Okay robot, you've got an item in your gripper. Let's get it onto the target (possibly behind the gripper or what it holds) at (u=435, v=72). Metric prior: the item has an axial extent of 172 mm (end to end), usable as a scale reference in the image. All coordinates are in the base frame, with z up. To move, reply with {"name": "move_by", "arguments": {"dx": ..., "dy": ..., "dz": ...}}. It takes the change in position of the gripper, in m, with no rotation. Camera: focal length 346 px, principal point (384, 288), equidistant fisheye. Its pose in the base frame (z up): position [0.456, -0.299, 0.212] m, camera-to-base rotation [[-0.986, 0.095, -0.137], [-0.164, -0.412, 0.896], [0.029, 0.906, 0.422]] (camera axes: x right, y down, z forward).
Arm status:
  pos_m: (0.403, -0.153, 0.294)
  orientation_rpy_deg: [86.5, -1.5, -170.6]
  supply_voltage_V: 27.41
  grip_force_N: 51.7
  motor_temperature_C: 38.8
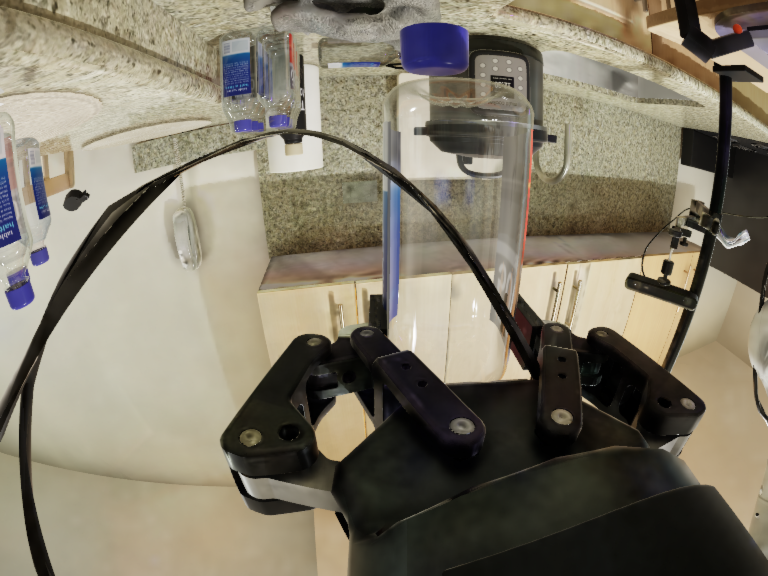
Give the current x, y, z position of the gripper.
(0.403, -0.153, 0.294)
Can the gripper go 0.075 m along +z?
{"name": "move_by", "arguments": {"dx": 0.000, "dy": 0.000, "dz": 0.075}}
